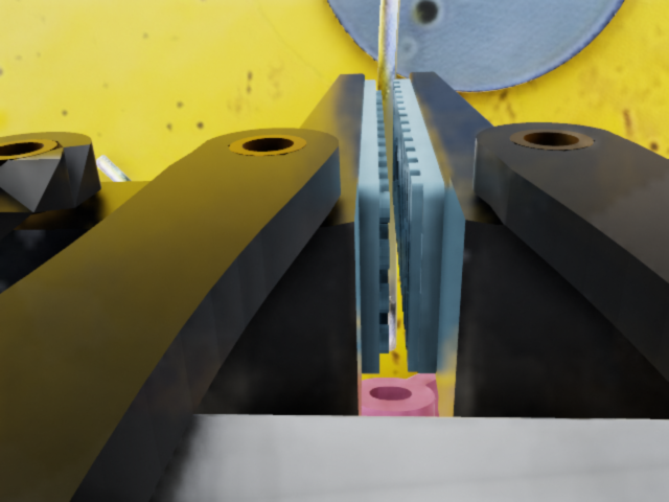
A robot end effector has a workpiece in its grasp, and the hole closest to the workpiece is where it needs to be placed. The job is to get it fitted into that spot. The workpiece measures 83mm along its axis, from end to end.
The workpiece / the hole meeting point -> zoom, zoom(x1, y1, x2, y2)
zoom(250, 170, 510, 430)
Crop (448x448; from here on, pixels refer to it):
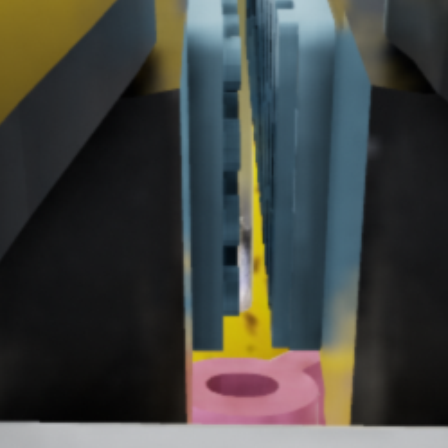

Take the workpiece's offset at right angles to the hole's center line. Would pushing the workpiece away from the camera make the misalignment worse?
Yes

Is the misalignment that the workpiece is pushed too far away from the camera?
Yes

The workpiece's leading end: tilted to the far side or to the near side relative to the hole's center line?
far side

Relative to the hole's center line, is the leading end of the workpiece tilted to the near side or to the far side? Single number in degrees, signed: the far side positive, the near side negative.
16

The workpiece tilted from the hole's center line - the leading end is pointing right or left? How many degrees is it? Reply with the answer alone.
0 deg
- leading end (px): [238, 306]
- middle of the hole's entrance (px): [242, 384]
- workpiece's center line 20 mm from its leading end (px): [241, 166]
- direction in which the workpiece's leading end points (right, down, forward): [0.02, 0.91, 0.42]
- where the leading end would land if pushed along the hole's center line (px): [237, 372]
